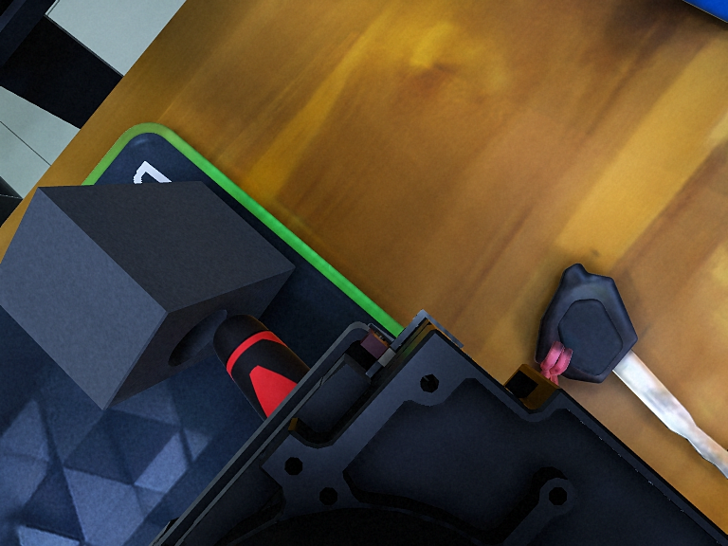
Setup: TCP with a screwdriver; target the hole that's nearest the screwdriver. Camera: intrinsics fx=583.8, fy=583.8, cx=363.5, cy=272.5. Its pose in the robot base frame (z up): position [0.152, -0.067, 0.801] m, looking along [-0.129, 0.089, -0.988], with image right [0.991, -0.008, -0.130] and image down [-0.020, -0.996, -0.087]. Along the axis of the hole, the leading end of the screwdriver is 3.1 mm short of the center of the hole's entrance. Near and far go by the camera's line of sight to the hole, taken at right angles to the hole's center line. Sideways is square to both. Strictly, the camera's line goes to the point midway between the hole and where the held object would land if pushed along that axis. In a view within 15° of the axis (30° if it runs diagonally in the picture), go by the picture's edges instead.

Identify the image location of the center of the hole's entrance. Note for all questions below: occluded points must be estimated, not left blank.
(198, 338)

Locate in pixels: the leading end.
(227, 325)

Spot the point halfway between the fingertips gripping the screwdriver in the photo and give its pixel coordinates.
(360, 457)

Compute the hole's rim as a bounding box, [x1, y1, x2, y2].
[168, 309, 226, 366]

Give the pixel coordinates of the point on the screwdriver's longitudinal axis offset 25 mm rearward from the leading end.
(274, 380)

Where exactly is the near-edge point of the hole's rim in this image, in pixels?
(189, 330)

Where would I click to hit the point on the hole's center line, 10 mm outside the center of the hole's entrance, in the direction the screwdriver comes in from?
(221, 359)

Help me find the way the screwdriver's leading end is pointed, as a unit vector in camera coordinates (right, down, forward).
[-0.67, -0.63, 0.39]

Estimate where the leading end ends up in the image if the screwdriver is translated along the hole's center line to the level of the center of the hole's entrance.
(220, 318)

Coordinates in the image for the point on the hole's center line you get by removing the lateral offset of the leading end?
(205, 344)

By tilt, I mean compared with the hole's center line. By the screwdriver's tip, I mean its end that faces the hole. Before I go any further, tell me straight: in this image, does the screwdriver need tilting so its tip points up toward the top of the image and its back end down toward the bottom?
No

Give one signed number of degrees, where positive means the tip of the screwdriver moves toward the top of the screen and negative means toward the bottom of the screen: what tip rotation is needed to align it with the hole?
-5

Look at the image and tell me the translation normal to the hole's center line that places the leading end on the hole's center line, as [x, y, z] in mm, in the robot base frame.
[-5.5, -6.0, 3.8]

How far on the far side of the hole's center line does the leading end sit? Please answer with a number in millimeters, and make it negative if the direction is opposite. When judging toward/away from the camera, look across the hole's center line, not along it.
2

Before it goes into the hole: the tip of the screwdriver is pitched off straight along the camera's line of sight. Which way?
Away from the lens

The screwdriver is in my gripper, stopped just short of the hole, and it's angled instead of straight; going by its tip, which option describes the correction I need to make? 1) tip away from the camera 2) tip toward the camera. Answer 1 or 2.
2
